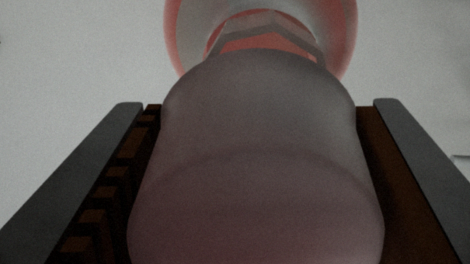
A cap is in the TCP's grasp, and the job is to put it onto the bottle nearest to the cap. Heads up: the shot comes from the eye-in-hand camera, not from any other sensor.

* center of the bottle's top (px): (263, 92)
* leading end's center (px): (259, 141)
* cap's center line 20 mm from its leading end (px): (257, 238)
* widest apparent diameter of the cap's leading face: 204 px
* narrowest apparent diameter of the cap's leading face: 168 px
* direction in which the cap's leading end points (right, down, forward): [-0.04, -0.49, 0.87]
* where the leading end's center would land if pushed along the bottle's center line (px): (259, 120)

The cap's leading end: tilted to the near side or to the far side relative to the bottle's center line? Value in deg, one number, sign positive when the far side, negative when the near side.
-12.3

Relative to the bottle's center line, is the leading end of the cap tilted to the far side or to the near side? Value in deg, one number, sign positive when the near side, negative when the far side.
12.3

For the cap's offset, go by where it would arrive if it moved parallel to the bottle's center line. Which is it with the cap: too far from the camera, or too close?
Too far from the camera, 5.0 mm.

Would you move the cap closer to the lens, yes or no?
Yes
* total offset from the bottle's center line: 5.1 mm
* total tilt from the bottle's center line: 12.4 degrees
